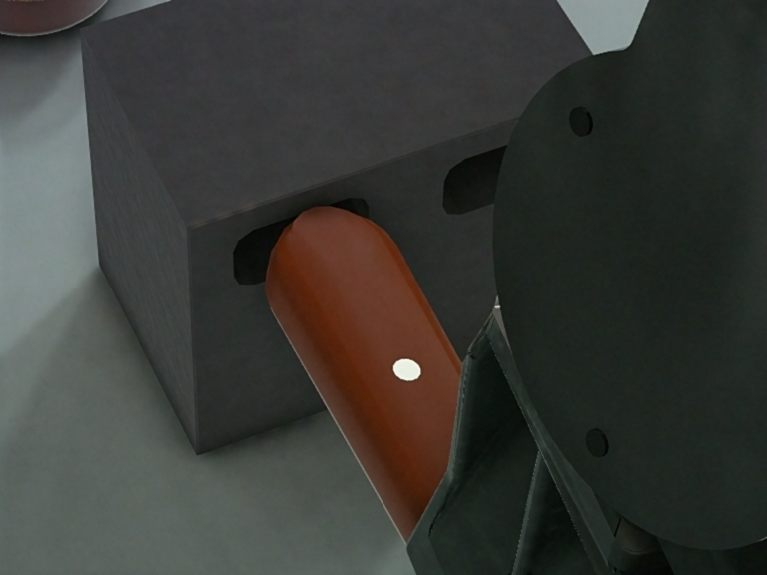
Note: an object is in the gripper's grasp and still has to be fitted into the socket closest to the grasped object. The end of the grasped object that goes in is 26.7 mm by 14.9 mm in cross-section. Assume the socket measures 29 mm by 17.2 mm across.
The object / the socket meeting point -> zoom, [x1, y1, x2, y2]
[60, 70, 490, 500]
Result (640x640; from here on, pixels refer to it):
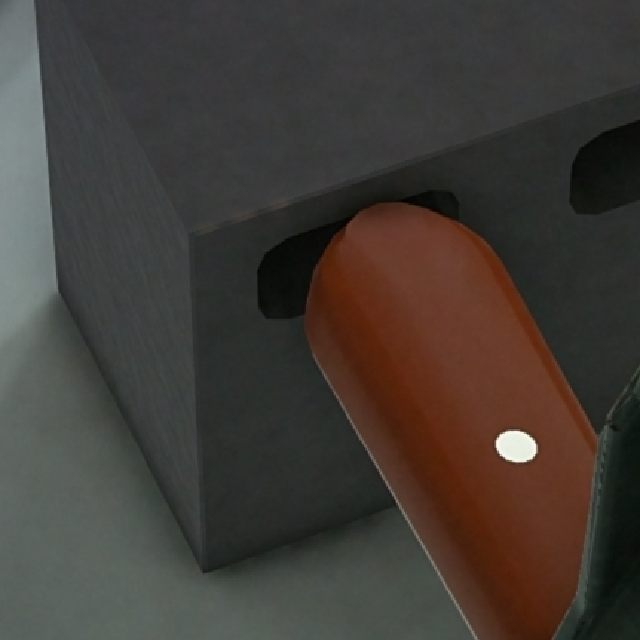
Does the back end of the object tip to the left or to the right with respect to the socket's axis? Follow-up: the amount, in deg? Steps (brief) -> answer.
Leading end at (369, 241)
50 mm back along its center line: (529, 527)
If it were straight, that would be at (530, 524)
The difference has a component of 2.6 px to the left
At about 7.99 px/mm, that's 2.6 / 7.99 = 0.3 mm
Its back end leans asin(0.3 / 50) = 0° that way
Answer: 0°
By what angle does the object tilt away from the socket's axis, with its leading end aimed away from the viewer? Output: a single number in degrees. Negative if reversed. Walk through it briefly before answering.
If it were straight, the object would be seen about 54° from end-on
It's seen about 55° from end-on
Its back end leans 55 - 54 = 1° away from the viewer, so its leading end points toward the viewer
Answer: -1
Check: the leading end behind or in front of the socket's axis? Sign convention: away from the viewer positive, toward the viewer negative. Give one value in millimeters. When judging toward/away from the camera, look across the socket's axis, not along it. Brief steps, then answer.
Leading end at (369, 241), socket at (358, 255)
Gap along the axis ≈ 1.1 mm
Pushed straight in, it lands at (366, 236)
Its miss has a component of 12.9 px toward the viewer
Scale that way ≈ 4.41 px/mm
Offset = 12.9 / 4.41 = 2.9 mm
Answer: -2.9
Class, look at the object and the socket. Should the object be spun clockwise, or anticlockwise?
anticlockwise
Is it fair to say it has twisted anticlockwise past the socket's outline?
No
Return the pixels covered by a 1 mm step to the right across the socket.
7.6
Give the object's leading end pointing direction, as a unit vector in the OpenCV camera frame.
[-0.41, -0.73, 0.55]
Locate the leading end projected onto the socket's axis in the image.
(362, 261)
